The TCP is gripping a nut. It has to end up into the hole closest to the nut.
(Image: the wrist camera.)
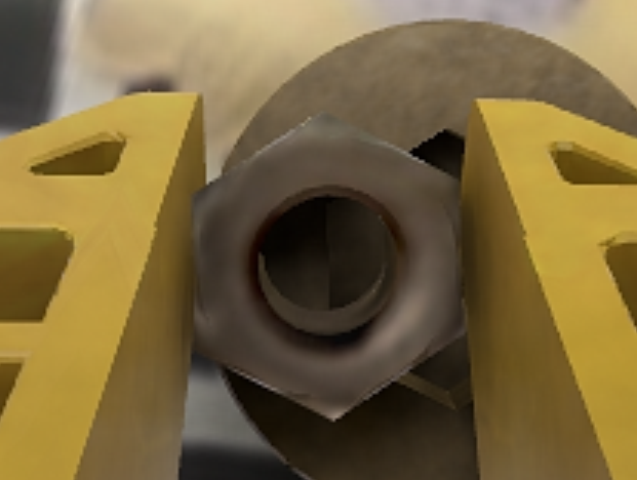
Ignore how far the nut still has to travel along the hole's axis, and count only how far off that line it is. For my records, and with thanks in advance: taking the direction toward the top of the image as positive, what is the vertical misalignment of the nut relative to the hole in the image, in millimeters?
+2 mm
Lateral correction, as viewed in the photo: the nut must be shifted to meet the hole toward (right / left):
Right
